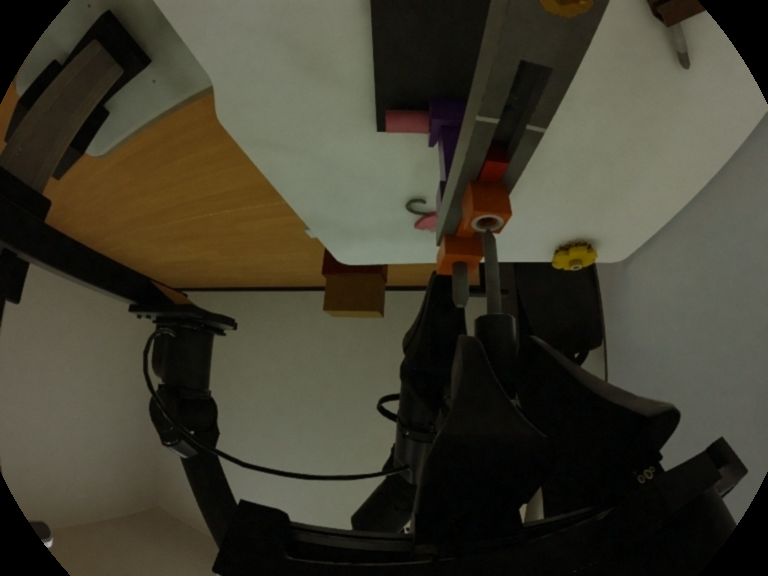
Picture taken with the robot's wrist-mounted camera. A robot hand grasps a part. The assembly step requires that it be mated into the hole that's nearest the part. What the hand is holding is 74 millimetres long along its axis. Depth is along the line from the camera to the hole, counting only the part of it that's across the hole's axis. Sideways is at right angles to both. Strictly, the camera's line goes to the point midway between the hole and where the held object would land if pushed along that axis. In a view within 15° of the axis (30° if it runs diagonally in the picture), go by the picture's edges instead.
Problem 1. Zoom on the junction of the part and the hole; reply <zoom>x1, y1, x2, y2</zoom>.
<zoom>430, 190, 540, 300</zoom>
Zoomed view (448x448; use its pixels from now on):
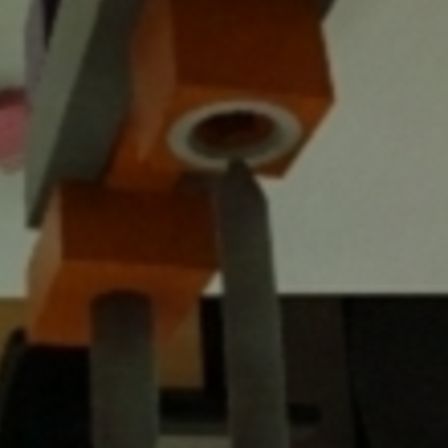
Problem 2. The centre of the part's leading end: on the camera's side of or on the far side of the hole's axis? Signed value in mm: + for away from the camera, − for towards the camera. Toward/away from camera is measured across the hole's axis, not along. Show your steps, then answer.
Leading end at (237, 161), hole at (234, 136)
Gap along the axis ≈ 2.1 mm
Pushed straight in, it lands at (235, 145)
Its miss has a component of 9.5 px away from the camera
Scale that way ≈ 4.41 px/mm
Offset = 9.5 / 4.41 = 2.2 mm
Final answer: +2.2
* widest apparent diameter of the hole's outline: 90 px
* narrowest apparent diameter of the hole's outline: 45 px
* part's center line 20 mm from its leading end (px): (252, 330)
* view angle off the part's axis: 62°
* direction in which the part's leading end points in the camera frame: [0.05, -0.96, 0.29]
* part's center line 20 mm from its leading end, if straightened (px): (253, 329)
